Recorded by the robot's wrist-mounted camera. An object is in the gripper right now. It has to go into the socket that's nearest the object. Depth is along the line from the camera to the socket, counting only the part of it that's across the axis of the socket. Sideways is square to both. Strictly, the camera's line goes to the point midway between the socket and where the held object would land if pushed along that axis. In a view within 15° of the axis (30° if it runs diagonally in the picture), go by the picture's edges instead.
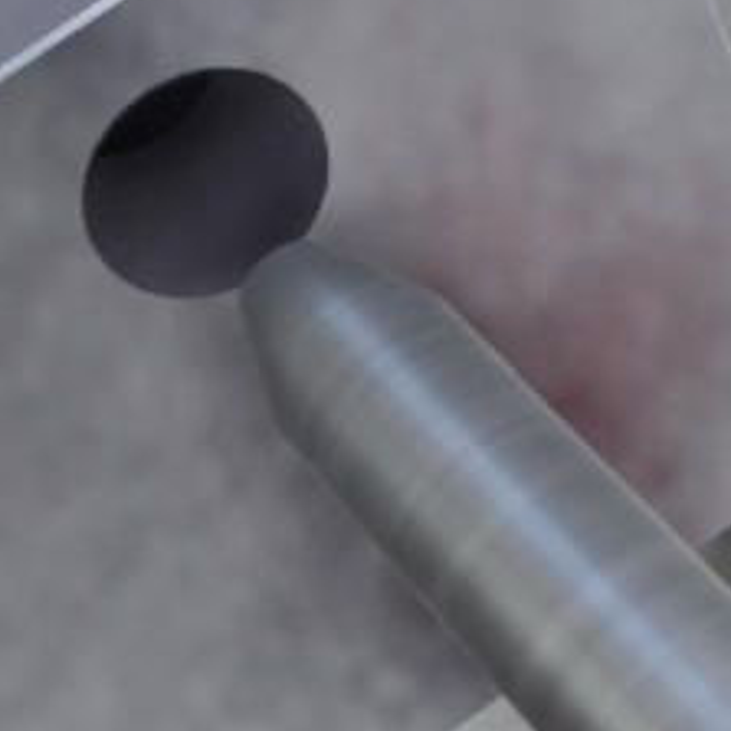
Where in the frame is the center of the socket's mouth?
(209, 186)
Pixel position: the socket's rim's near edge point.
(139, 96)
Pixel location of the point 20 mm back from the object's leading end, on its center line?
(592, 617)
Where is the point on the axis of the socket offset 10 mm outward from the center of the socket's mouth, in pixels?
(301, 306)
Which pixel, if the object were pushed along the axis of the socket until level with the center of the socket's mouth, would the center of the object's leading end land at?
(211, 188)
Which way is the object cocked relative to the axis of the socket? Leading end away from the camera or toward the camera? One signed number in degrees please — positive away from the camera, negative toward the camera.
-11
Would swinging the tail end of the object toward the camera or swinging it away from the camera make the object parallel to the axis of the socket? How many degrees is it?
Toward, 11°
